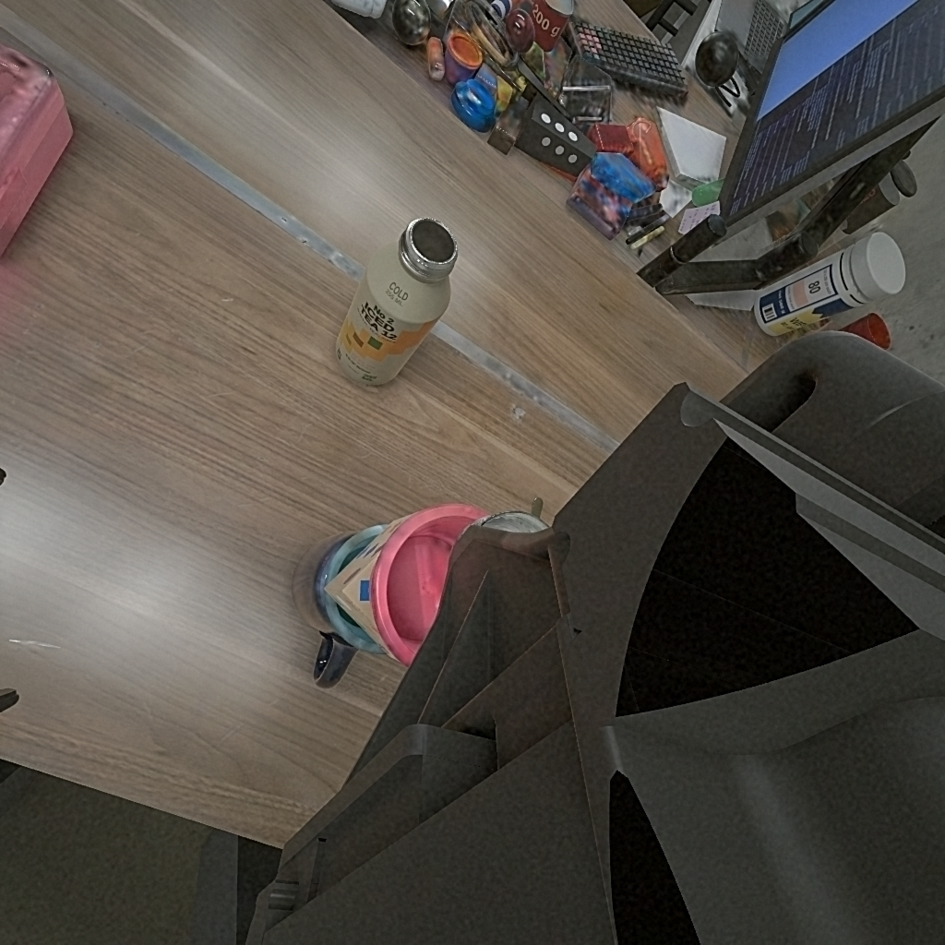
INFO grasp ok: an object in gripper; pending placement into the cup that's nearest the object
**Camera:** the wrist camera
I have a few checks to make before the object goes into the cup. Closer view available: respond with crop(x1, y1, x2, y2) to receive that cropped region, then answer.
crop(210, 380, 590, 760)
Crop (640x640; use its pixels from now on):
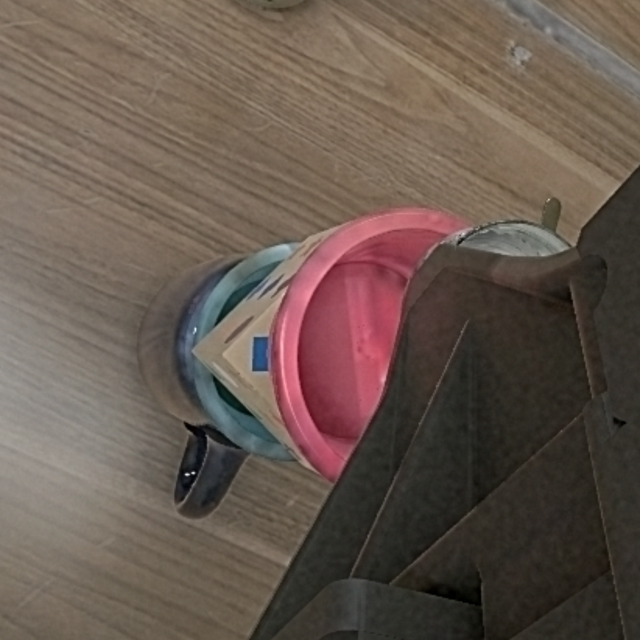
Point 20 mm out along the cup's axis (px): [454, 353]
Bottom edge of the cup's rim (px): [416, 482]
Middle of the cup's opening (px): [418, 351]
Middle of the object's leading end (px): [482, 319]
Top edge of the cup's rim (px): [421, 228]
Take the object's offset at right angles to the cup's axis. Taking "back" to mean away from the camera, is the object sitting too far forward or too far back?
too far forward
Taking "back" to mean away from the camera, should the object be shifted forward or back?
back
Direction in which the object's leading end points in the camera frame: [-0.41, 0.16, 0.90]
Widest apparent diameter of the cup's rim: 254 px
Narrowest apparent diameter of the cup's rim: 226 px
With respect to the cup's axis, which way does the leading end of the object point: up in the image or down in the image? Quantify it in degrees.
Up, 1.9 degrees
